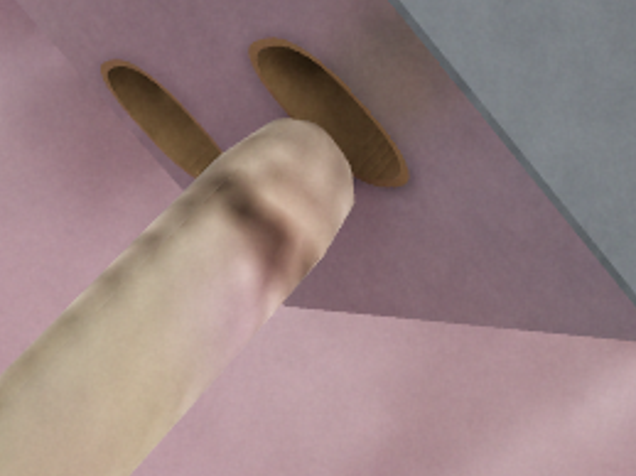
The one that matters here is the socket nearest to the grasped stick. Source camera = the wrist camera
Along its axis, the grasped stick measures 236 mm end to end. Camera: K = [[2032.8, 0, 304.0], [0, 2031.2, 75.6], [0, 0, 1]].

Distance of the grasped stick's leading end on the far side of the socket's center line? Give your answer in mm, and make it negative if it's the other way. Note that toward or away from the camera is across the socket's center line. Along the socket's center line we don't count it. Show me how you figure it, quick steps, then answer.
Leading end at (321, 152), socket at (328, 114)
Gap along the axis ≈ 2.4 mm
Pushed straight in, it lands at (335, 137)
Its miss has a component of 12.2 px away from the camera
Scale that way ≈ 3.67 px/mm
Offset = 12.2 / 3.67 = 3.3 mm
Answer: 3.3
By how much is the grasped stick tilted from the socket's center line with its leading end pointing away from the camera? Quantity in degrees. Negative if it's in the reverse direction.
14
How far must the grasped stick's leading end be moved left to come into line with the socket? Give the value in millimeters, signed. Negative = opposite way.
2.2
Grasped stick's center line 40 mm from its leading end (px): (81, 407)
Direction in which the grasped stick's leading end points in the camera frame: [0.56, -0.57, 0.61]
